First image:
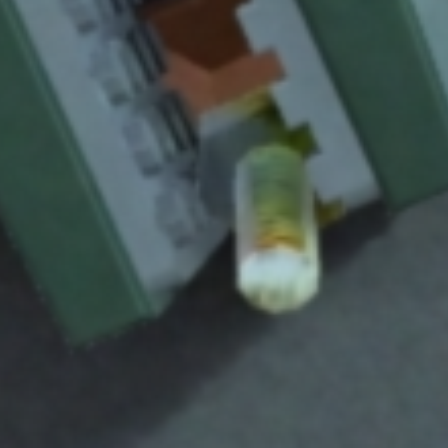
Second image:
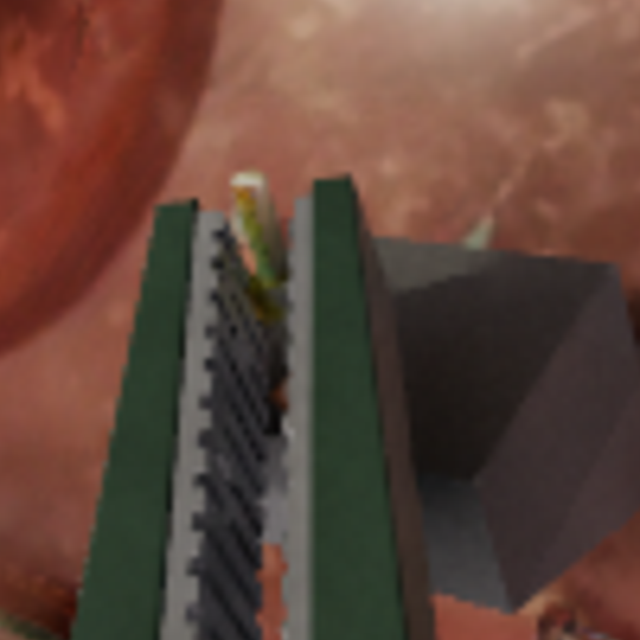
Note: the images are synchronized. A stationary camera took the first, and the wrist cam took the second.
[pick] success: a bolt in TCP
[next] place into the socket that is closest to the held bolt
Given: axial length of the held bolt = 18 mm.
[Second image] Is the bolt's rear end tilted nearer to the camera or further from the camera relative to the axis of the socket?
Nearer

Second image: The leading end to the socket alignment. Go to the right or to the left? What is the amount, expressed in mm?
Right, 0.5 mm

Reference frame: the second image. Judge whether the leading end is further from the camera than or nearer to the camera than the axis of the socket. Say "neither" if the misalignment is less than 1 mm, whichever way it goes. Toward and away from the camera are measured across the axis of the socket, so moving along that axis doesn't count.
Further

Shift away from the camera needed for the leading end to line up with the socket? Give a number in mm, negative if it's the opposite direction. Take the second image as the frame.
-1.6
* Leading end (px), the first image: (270, 152)
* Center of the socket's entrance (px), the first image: (228, 59)
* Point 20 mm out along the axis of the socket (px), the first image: (256, 197)
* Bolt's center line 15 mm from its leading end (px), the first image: (289, 257)
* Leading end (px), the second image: (284, 303)
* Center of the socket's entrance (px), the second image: (317, 388)
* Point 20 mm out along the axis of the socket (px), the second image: (271, 250)
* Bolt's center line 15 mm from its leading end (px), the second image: (248, 198)
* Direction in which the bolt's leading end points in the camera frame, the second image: [0.26, 0.87, 0.42]
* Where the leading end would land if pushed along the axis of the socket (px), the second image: (311, 382)
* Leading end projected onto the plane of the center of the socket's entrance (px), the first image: (253, 73)

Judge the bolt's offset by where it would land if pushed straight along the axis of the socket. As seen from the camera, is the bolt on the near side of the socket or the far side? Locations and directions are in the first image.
far

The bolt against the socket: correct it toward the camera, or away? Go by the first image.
toward the camera
